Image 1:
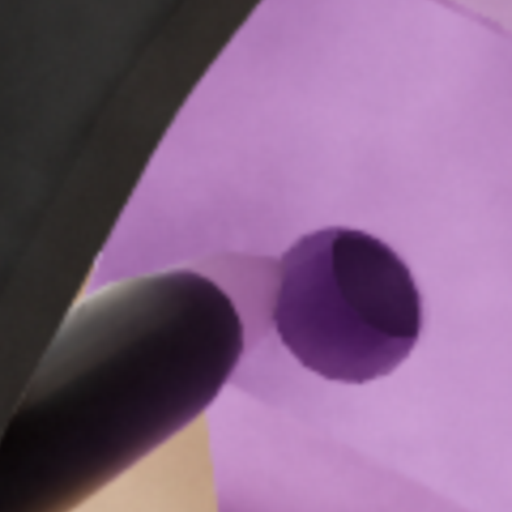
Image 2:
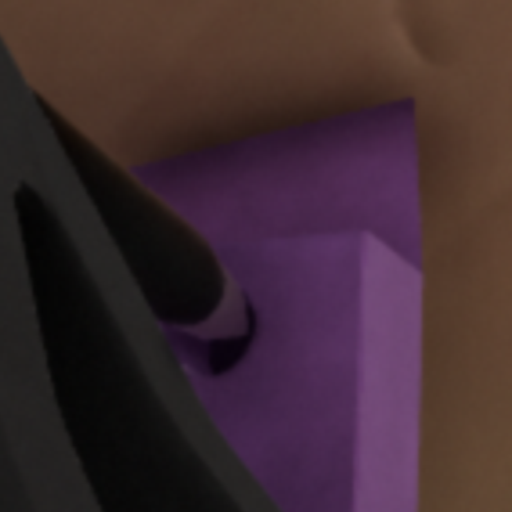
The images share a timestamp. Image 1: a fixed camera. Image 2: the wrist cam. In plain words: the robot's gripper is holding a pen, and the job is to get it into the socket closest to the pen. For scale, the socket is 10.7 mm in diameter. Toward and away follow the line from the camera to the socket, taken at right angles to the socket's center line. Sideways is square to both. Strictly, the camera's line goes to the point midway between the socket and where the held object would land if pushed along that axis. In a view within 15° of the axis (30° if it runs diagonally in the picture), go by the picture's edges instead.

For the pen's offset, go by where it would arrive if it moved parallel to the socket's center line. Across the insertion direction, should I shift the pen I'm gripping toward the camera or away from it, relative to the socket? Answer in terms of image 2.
I should shift it away from the camera.

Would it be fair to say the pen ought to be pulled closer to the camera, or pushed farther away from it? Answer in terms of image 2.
pushed

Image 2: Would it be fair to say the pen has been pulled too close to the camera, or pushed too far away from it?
pulled

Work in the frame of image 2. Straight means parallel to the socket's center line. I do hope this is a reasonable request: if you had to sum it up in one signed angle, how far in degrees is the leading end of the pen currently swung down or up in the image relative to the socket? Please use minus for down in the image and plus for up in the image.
-4°
